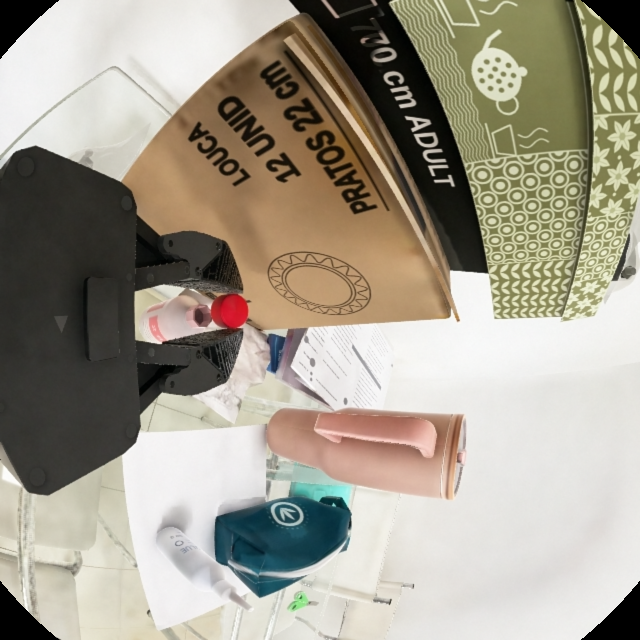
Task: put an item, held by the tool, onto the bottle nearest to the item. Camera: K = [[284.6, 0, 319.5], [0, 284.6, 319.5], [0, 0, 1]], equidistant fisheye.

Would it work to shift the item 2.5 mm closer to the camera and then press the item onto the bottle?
No. Swing the item's tail end 4° up in the image and 6° farther from the camera, pivoting on its leading end. Then make that move, and push it straight on.

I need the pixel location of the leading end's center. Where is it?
[224, 311]

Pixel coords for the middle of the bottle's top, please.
[202, 315]

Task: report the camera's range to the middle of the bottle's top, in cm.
22.7 cm

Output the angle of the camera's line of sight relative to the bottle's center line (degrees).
32

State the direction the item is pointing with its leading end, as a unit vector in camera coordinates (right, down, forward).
[-0.76, 0.00, 0.65]

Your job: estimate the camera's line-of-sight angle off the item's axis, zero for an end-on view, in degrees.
30

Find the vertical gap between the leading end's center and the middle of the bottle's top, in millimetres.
26.0

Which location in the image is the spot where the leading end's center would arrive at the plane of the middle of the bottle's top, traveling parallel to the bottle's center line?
[205, 314]

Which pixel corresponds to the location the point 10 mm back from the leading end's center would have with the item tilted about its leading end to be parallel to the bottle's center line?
[232, 310]
